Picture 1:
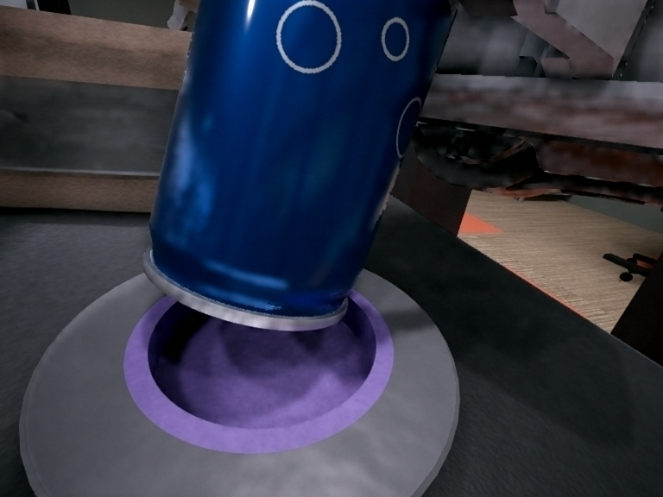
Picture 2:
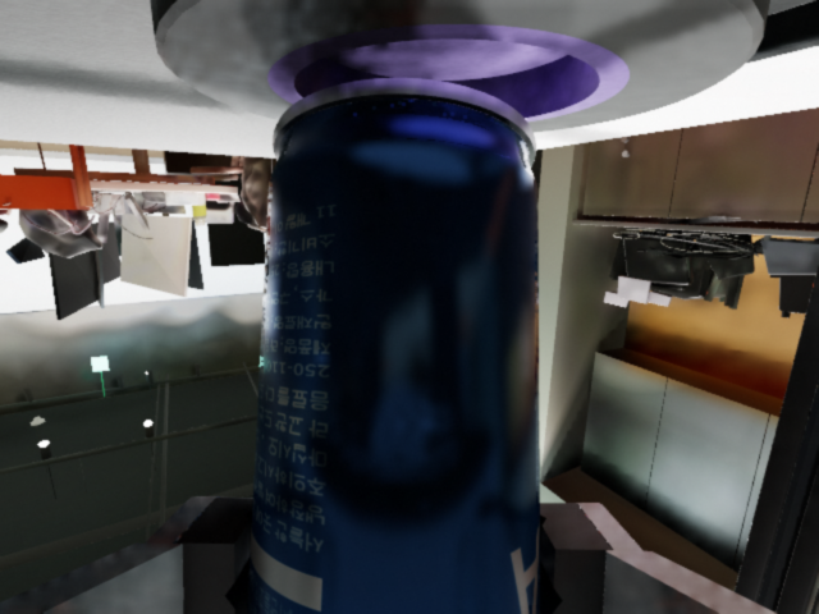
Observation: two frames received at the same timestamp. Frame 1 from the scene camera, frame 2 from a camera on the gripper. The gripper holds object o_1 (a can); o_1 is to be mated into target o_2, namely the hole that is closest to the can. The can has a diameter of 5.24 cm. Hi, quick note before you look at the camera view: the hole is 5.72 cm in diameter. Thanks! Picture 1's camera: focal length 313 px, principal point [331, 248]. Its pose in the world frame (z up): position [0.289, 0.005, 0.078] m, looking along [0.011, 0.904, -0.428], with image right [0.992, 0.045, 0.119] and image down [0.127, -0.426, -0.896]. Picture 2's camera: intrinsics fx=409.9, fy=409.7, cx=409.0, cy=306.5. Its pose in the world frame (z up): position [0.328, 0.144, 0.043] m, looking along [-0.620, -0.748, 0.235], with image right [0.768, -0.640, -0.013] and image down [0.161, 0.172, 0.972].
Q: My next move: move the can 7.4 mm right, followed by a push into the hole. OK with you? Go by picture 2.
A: Not yet. Tilt the can's back end 18° to the far side, pivoting on its leading end. Then make that move, and slide it straight in.
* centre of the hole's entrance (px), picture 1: [270, 327]
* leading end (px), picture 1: [253, 279]
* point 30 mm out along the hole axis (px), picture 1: [275, 223]
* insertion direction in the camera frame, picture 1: [-0.12, 0.90, 0.43]
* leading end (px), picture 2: [405, 156]
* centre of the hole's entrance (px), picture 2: [442, 96]
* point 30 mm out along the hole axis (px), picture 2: [438, 247]
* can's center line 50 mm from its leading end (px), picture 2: [399, 401]
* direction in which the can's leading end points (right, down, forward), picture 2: [0.02, -1.00, 0.08]
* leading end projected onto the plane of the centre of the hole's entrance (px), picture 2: [405, 96]
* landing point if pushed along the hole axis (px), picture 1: [252, 314]

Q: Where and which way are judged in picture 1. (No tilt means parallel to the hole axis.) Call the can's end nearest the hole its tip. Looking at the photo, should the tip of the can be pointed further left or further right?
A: It should be pointed further right.

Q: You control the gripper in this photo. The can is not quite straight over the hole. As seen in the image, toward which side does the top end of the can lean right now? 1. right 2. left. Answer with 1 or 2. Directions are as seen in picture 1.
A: 1
